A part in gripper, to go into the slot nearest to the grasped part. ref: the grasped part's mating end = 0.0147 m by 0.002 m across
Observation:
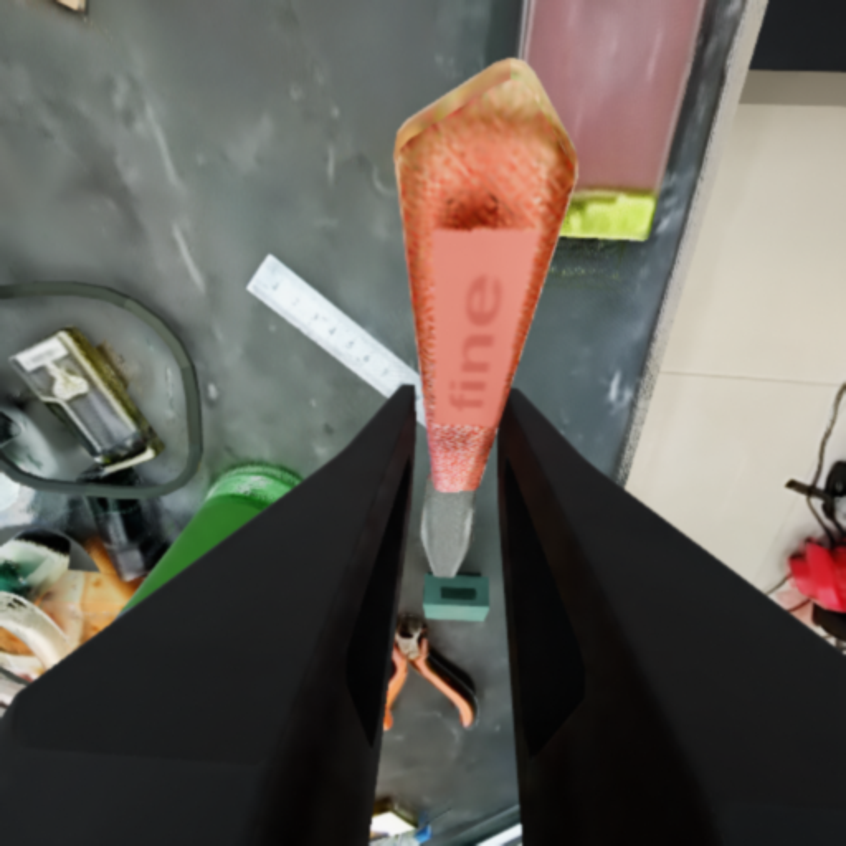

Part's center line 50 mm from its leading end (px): x=447, y=536
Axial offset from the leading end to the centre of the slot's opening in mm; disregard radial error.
Hard to tell from nearly end-on: about 19 to 43 mm. A look from the side would help.
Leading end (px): x=443, y=575
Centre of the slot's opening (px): x=457, y=593
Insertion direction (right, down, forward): [0.04, 0.54, 0.84]
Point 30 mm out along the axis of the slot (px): x=459, y=578
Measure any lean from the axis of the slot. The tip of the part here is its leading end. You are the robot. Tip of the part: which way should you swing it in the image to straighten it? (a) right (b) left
a
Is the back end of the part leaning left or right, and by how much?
Right, 2°
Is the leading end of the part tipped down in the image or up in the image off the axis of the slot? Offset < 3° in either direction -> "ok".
ok
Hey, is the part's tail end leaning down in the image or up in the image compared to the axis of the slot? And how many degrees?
Up, 1°
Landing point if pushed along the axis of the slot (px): x=444, y=588
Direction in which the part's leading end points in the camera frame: [0.01, 0.55, 0.83]
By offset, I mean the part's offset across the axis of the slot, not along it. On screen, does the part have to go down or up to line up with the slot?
Down
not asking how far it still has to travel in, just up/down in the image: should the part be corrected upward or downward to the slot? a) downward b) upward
a
